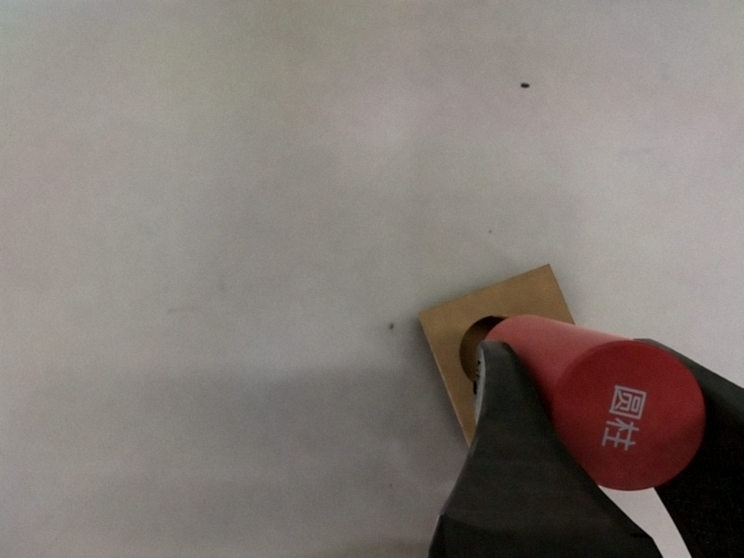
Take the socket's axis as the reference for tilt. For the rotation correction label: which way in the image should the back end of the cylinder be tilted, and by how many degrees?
Left, 4°

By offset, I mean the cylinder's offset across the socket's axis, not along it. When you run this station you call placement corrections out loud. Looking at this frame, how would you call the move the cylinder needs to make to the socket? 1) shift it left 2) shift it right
1

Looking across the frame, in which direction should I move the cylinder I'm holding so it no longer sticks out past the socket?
To the left.

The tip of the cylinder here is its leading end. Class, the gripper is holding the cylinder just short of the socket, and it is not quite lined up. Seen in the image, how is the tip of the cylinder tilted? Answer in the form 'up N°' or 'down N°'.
up 7°
